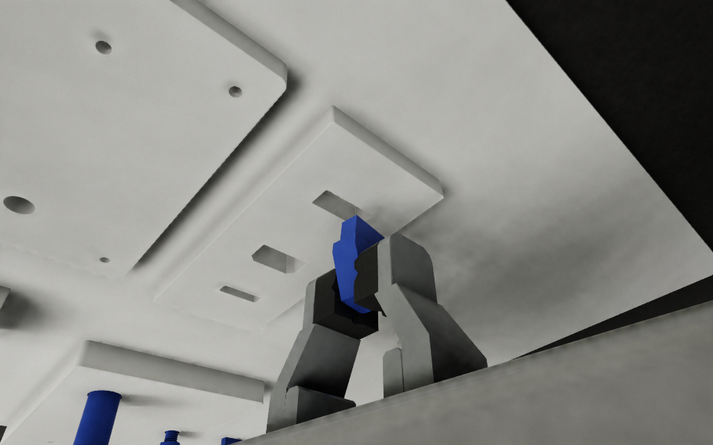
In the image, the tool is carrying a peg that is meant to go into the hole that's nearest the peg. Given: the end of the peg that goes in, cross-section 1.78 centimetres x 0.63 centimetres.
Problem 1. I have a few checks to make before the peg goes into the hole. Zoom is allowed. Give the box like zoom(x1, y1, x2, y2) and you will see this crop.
zoom(260, 120, 440, 300)
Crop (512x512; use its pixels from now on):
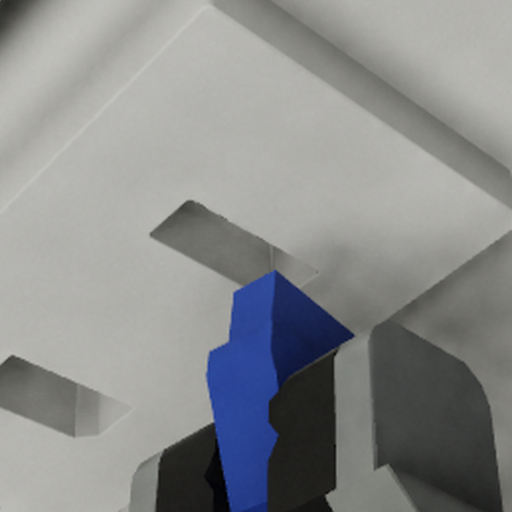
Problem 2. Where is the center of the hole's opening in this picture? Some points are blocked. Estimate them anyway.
[235, 254]
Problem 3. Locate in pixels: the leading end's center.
[305, 322]
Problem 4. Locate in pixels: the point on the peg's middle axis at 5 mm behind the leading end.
[303, 356]
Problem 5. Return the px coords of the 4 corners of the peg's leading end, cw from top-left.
[233, 292], [275, 269], [374, 350], [332, 370]
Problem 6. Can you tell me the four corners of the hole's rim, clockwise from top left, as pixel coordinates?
[147, 236], [189, 198], [320, 272], [277, 305]
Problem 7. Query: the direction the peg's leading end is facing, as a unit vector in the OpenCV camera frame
[0.06, -0.76, 0.65]
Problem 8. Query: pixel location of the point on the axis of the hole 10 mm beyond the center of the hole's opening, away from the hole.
[241, 319]
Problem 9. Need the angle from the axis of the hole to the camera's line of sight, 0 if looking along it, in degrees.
48°
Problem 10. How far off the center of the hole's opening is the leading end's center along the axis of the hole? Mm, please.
11 mm
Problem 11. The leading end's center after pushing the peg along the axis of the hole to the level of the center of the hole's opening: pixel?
[296, 254]
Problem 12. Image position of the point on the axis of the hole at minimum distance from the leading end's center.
[241, 323]
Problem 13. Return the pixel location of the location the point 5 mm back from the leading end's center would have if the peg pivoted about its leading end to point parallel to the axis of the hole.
[309, 356]
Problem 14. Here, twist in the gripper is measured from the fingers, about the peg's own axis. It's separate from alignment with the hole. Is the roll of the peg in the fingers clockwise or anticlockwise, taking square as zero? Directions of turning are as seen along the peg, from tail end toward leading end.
Clockwise
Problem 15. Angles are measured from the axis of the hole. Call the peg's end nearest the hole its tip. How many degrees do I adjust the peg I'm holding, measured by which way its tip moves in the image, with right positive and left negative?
-8°
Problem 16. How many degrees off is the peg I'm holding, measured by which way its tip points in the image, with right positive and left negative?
8°
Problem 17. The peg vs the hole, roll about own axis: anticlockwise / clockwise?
Clockwise
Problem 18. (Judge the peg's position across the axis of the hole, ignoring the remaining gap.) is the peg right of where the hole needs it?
yes
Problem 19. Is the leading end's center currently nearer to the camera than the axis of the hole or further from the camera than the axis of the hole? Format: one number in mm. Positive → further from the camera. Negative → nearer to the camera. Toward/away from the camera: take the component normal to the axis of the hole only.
+1
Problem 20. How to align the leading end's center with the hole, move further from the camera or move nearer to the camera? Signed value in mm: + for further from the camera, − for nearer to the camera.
-1
